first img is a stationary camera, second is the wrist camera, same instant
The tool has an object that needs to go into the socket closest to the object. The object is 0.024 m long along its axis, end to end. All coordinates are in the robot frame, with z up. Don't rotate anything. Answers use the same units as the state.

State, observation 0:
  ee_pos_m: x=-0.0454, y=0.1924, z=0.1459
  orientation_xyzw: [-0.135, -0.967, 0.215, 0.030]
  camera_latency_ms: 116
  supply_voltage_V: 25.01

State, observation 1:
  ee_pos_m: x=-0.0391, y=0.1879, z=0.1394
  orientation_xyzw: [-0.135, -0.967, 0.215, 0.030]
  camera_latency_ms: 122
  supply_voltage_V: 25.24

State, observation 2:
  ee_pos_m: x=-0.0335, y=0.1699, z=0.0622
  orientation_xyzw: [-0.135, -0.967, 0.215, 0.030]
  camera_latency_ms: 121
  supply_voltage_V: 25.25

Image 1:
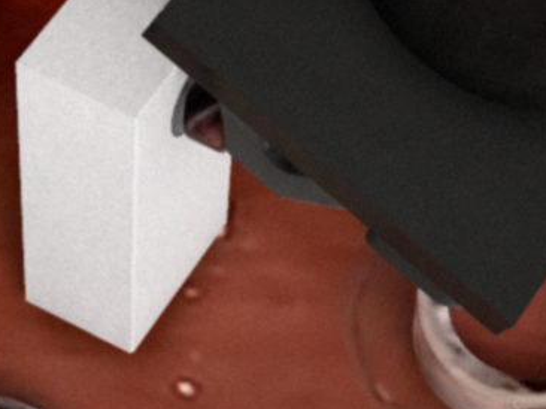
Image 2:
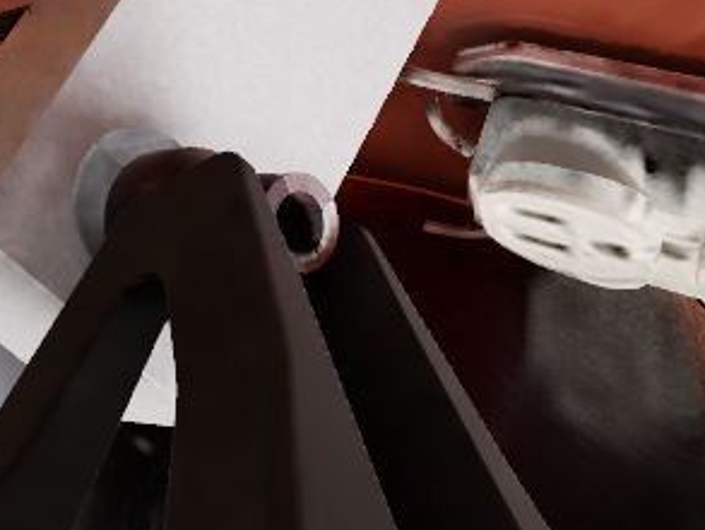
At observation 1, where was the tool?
x=-0.0391, y=0.1879, z=0.1394
